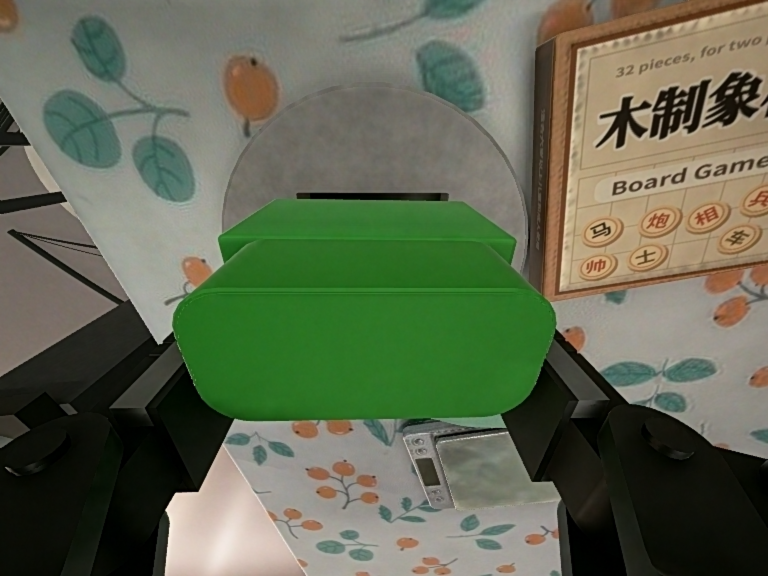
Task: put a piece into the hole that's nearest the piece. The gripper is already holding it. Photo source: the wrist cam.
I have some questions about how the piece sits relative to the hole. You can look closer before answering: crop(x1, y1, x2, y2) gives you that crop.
crop(230, 90, 630, 490)
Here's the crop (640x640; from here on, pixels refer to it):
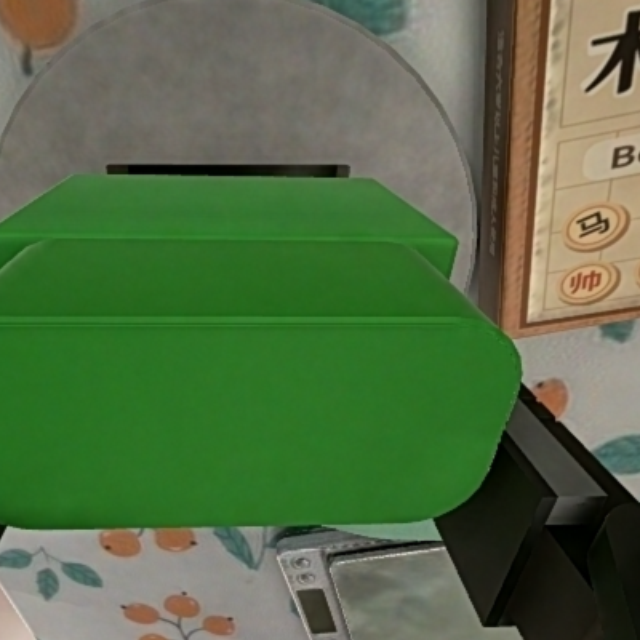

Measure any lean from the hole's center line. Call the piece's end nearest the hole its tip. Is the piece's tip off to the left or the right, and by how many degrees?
The left, 4°

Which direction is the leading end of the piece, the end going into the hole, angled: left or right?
left

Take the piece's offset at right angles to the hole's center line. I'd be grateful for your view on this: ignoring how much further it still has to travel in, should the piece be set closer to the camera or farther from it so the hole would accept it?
farther

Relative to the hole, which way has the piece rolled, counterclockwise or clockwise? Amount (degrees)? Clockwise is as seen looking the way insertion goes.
1° clockwise

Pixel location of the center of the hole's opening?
(229, 278)

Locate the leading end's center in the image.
(225, 312)

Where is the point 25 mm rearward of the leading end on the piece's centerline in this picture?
(225, 375)

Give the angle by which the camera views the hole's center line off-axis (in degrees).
23

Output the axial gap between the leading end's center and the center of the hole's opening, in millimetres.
30

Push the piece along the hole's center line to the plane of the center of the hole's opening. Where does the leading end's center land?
(232, 267)

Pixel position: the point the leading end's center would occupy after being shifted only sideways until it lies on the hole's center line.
(222, 326)
